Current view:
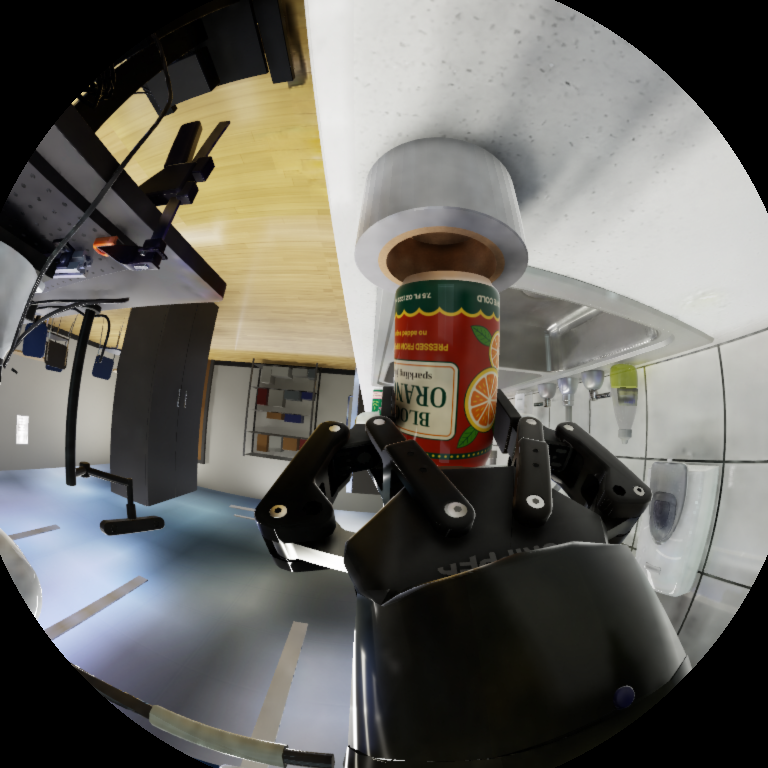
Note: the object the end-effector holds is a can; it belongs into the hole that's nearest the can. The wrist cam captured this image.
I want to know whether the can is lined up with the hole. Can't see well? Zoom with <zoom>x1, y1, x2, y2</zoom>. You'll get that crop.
<zoom>290, 130, 730, 570</zoom>
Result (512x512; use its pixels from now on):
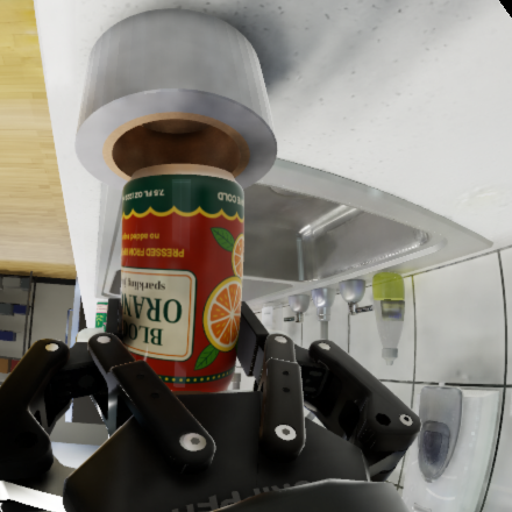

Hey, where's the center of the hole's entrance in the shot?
(176, 158)

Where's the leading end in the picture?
(183, 175)

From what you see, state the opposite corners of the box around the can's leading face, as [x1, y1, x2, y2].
[131, 162, 234, 186]

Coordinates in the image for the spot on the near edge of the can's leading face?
(183, 162)

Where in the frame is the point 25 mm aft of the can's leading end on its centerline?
(182, 227)

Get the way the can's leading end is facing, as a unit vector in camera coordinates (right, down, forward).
[0.02, -0.99, -0.12]

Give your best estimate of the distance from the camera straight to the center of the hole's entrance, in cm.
17.0 cm

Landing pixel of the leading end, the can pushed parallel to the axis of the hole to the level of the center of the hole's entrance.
(182, 158)

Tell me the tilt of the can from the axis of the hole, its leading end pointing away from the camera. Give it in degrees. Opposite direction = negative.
-16

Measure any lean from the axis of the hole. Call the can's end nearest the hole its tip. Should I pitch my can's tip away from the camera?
Yes.

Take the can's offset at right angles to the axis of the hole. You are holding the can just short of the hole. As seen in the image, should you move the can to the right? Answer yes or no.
No

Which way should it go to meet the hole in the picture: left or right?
Left

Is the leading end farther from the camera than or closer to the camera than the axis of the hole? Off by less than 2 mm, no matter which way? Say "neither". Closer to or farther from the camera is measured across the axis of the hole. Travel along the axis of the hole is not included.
neither
